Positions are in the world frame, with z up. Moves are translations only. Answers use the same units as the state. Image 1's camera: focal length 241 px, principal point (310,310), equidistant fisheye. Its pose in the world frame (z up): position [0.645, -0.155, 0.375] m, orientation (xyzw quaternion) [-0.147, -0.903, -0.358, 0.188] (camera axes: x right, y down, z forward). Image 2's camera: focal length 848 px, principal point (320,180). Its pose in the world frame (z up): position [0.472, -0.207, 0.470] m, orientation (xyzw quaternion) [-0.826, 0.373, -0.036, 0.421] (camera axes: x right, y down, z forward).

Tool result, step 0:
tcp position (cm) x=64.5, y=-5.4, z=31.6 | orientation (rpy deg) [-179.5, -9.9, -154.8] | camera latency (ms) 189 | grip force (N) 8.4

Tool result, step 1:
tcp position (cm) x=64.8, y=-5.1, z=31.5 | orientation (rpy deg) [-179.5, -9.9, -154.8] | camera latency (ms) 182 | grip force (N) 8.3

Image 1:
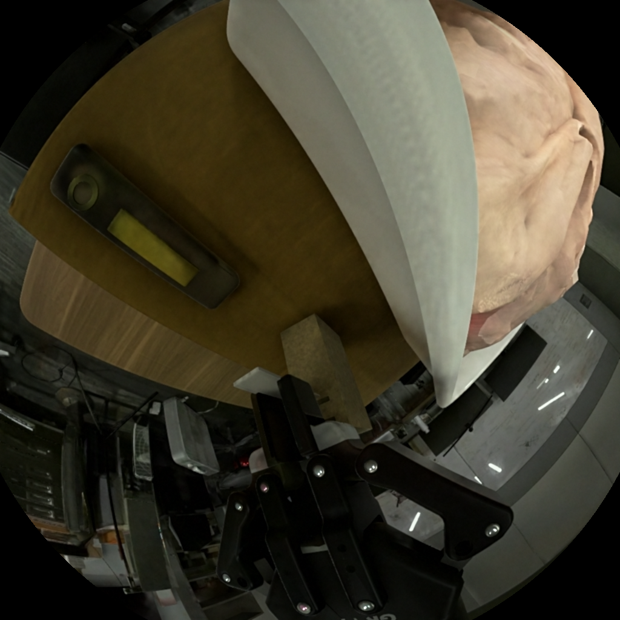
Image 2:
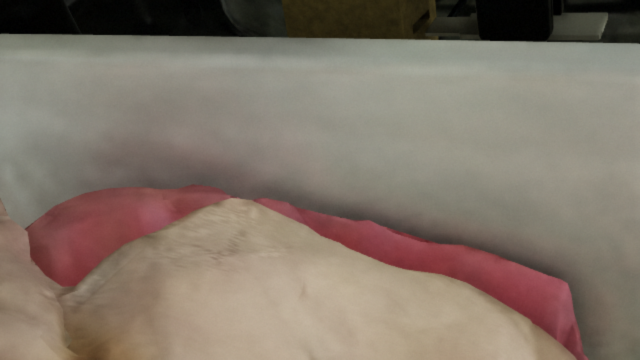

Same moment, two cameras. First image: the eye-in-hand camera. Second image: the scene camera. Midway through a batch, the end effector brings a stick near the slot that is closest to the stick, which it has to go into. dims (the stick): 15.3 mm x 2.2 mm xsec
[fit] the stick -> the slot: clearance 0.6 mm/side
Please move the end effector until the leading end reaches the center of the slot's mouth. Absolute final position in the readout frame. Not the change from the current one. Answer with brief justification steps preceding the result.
Now at x=64.8, y=-5.1, z=31.5
Move by x=-0.2, y=0.2, z=0.3
x: 64.8 - 0.2 = 64.6
y: -5.1 + 0.2 = -4.9
z: 31.5 + 0.3 = 31.8
Final answer: x=64.6, y=-4.9, z=31.8
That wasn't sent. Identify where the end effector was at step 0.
x=64.5, y=-5.4, z=31.6
